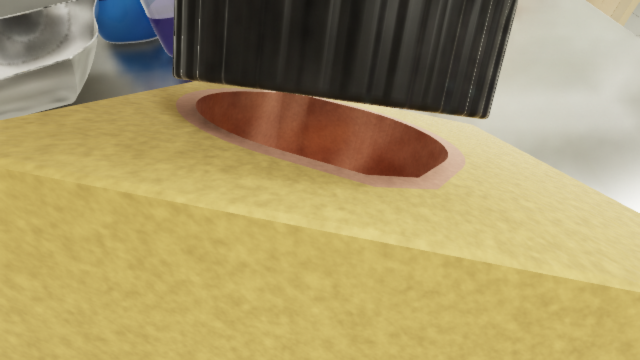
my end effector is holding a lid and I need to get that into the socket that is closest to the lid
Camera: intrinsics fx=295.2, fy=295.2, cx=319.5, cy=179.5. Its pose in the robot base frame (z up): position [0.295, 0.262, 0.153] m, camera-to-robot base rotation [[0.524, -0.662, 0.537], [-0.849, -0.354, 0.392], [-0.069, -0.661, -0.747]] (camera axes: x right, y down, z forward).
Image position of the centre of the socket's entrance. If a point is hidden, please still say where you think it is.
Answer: [326, 119]
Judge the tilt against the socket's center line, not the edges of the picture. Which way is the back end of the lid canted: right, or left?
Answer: It's canted left.
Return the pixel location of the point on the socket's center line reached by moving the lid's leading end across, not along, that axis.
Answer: [331, 93]
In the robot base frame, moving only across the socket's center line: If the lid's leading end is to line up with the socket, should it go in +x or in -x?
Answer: +x
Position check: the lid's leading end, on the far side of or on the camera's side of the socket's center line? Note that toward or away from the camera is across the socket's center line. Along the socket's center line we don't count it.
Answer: Camera's side
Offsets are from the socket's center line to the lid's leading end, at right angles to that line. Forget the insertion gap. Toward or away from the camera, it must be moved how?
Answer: Away from the camera
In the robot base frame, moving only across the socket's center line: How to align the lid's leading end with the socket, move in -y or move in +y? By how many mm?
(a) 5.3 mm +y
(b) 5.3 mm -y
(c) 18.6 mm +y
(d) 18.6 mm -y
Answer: a
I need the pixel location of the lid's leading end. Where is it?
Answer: [330, 99]
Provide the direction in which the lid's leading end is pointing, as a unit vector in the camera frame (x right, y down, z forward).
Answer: [-0.13, 0.96, 0.27]
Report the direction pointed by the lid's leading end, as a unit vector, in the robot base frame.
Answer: [-0.56, -0.13, -0.82]
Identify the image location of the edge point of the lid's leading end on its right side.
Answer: [470, 118]
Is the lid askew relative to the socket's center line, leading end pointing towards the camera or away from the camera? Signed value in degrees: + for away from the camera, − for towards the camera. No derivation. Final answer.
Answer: -8.1
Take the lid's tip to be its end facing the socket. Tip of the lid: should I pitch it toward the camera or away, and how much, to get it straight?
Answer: Away, 8.1°
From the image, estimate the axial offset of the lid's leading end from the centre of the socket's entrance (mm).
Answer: 7.6
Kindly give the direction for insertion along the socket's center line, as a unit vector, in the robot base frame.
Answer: [-0.48, 0.00, -0.88]
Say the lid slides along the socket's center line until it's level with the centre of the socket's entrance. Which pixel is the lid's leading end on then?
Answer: [324, 129]
